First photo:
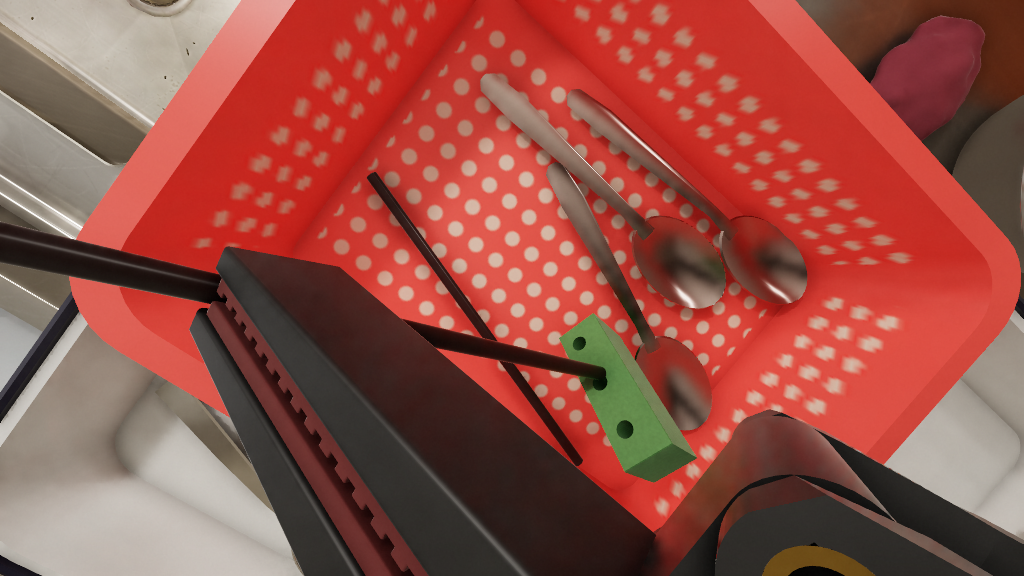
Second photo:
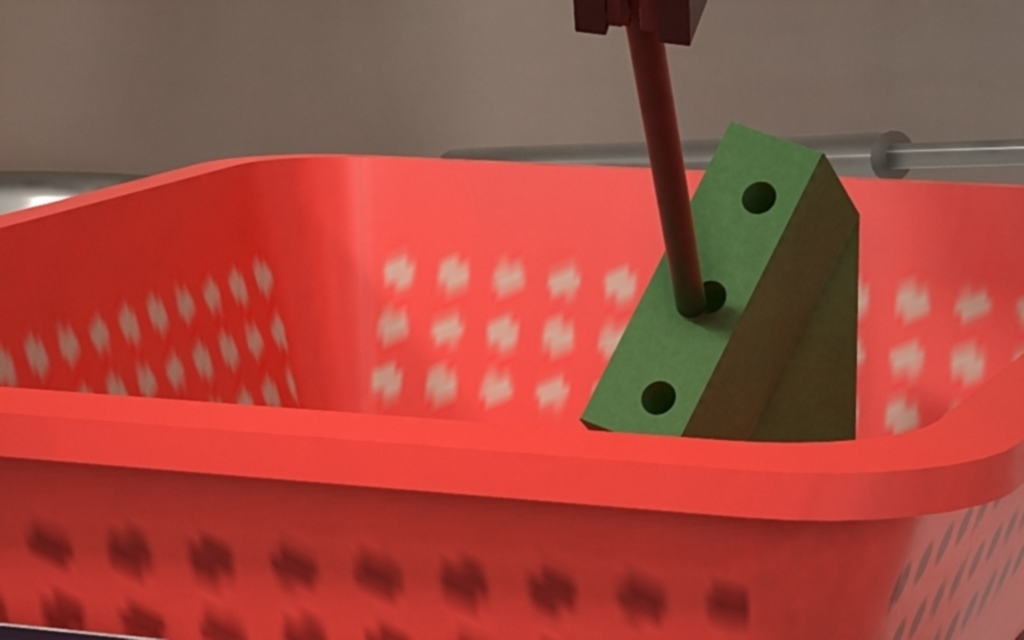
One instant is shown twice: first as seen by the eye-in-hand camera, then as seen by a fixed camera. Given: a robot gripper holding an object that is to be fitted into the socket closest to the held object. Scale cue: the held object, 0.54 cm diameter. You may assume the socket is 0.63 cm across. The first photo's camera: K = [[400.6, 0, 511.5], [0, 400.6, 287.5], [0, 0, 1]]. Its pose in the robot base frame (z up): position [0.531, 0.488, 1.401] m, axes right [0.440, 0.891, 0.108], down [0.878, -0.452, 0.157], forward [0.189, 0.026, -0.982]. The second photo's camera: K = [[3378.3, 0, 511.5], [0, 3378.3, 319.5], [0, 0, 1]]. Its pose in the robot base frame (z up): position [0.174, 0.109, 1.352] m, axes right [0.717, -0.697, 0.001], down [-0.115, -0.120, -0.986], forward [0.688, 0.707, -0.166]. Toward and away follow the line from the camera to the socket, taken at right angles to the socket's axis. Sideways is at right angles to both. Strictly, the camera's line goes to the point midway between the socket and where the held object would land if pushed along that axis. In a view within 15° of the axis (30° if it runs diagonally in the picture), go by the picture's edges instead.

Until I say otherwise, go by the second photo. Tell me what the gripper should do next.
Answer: Tilt the object's tail end 12° left, pivoting on its leading end. Shift the object 3.1 mm right and 1.3 mm toward the top of the picture. Then slide it straight in.

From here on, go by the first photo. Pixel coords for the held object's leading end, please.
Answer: (600, 373)

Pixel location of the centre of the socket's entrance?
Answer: (599, 382)

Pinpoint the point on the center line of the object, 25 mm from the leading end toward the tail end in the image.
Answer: (562, 365)

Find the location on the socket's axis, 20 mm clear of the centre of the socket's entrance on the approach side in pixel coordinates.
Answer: (574, 365)

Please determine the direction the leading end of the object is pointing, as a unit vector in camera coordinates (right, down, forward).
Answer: [0.68, 0.26, 0.68]

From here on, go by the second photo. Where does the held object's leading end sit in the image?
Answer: (691, 305)

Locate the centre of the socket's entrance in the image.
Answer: (709, 297)

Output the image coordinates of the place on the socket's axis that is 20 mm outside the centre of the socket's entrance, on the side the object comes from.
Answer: (677, 252)

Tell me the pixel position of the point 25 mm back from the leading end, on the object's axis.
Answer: (680, 243)

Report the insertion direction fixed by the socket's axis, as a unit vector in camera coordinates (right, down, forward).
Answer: [0.32, 0.37, 0.87]

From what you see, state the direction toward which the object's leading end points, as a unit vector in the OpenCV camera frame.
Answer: [0.12, 0.41, 0.90]

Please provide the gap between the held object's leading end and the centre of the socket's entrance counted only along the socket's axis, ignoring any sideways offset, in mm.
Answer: 0.7

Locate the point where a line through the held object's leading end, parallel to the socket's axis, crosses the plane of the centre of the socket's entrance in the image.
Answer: (692, 306)

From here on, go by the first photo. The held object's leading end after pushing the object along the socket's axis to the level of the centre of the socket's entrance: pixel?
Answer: (601, 374)
